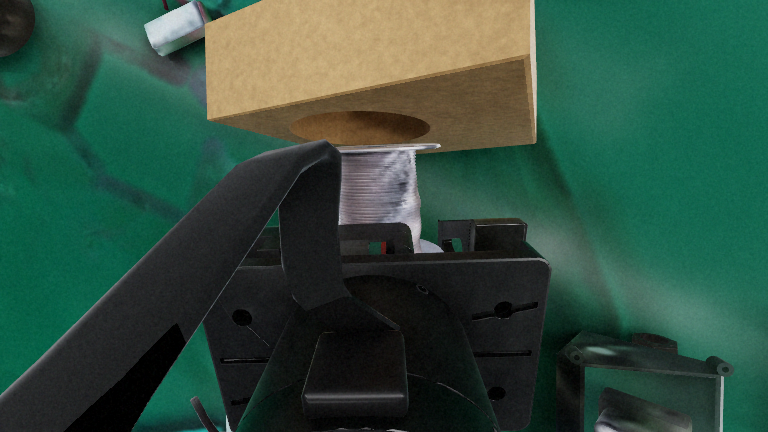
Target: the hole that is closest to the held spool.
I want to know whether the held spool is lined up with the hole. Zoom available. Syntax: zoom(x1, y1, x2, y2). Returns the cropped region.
zoom(230, 30, 540, 340)
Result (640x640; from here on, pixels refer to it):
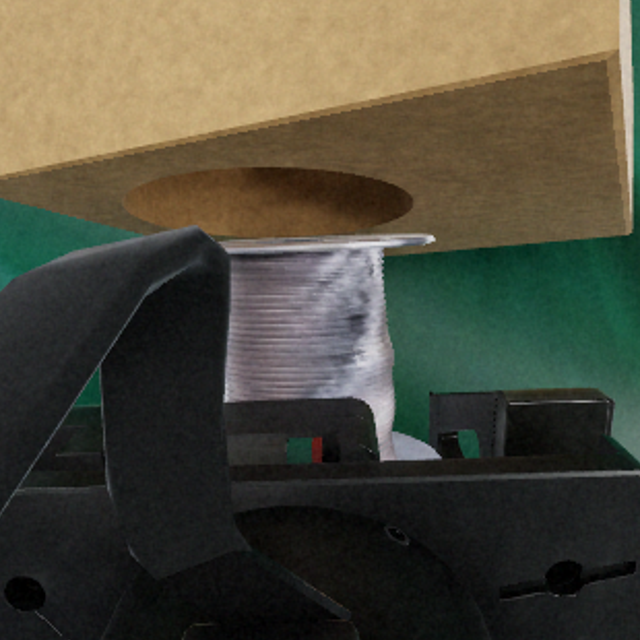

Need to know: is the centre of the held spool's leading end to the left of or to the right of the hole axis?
Right

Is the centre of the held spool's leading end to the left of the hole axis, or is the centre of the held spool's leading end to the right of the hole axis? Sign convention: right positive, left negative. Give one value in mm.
+5

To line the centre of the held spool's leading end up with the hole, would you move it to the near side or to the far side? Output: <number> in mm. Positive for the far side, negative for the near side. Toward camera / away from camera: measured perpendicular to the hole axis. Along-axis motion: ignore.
-1

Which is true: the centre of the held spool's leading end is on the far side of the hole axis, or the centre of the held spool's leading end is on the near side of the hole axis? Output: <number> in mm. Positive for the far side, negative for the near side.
+1

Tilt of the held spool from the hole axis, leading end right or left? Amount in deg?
2.0° left

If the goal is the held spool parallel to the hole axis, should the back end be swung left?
Yes

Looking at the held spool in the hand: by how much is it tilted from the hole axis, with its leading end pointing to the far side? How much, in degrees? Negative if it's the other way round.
-12.1

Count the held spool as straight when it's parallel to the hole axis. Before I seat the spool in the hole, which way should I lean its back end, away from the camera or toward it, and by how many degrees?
Toward the camera, by 12.1 degrees.
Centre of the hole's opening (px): [269, 209]
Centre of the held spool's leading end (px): [292, 239]
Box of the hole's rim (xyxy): [121, 167, 413, 237]
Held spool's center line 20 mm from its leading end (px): [296, 322]
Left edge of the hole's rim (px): [124, 209]
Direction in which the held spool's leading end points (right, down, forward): [-0.03, -0.97, -0.24]
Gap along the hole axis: 7 mm
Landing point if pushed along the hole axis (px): [292, 210]
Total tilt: 12.3°
